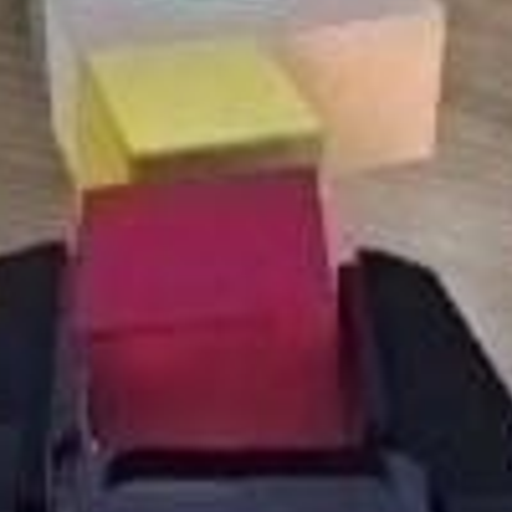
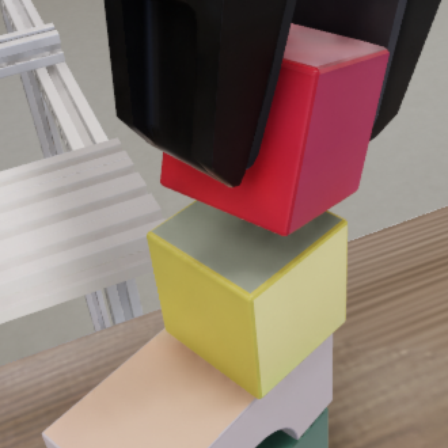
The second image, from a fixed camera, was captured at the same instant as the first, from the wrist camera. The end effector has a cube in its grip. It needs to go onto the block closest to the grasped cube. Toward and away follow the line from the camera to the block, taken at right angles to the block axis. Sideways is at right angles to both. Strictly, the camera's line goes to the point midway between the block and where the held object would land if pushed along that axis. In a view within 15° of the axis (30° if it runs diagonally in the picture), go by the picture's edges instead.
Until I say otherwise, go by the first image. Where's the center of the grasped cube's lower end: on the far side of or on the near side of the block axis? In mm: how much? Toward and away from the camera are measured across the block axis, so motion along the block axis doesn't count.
near side, 2.7 mm
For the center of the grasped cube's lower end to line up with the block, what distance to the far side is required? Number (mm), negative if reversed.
2.7
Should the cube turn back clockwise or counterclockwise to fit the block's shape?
clockwise
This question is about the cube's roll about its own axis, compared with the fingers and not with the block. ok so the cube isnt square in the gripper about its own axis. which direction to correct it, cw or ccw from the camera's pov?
cw
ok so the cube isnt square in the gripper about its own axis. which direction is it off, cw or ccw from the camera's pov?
ccw
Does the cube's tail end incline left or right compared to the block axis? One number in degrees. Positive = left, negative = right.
16
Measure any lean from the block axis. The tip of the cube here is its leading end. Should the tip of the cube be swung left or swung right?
It should be swung left.
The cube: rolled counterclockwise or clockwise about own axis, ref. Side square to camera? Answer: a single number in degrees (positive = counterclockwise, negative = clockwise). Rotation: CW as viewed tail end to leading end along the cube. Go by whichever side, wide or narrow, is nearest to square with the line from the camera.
6
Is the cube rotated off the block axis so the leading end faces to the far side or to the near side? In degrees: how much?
far side, 8°
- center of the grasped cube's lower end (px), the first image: [211, 260]
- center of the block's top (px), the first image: [226, 232]
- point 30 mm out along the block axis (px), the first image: [305, 369]
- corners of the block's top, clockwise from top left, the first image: [126, 155], [334, 128], [313, 298], [122, 330]
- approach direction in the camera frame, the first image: [-0.34, -0.49, 0.80]
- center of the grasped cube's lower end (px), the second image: [261, 189]
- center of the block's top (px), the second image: [245, 225]
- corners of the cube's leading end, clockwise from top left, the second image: [157, 186], [243, 150], [359, 192], [285, 240]
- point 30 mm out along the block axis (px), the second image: [233, 94]
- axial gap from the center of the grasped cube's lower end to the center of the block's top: 6.8 mm
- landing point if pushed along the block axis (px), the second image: [263, 216]
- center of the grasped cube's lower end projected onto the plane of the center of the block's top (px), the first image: [196, 231]
